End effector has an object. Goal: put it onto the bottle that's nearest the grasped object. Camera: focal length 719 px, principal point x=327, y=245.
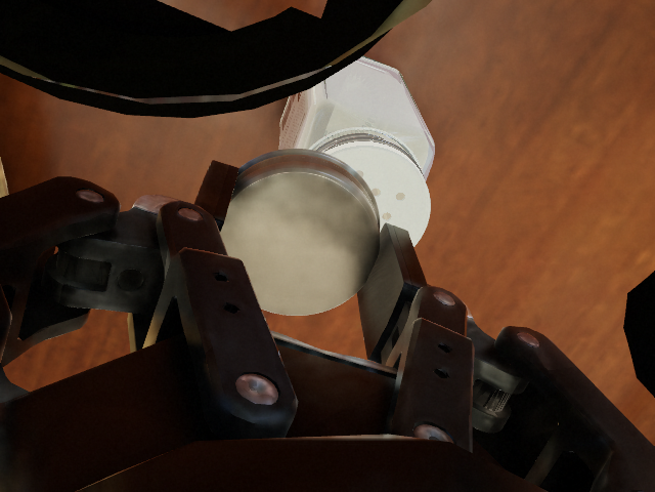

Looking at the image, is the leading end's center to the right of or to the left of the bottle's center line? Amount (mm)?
Left, 19 mm
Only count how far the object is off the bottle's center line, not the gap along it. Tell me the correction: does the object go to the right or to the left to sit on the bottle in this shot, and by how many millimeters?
To the right, 19 millimeters
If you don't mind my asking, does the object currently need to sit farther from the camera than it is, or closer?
farther
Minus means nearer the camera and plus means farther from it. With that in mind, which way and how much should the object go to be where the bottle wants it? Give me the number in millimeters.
+4 mm
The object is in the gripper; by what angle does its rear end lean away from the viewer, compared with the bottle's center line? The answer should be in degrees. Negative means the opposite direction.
-0.6
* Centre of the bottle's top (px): x=362, y=212
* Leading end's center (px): x=296, y=226
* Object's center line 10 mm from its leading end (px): x=296, y=243
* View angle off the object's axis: 26.6 degrees
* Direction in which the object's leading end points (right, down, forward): [-0.02, -0.47, 0.88]
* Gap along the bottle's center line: 13 mm
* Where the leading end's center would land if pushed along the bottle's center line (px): x=296, y=205
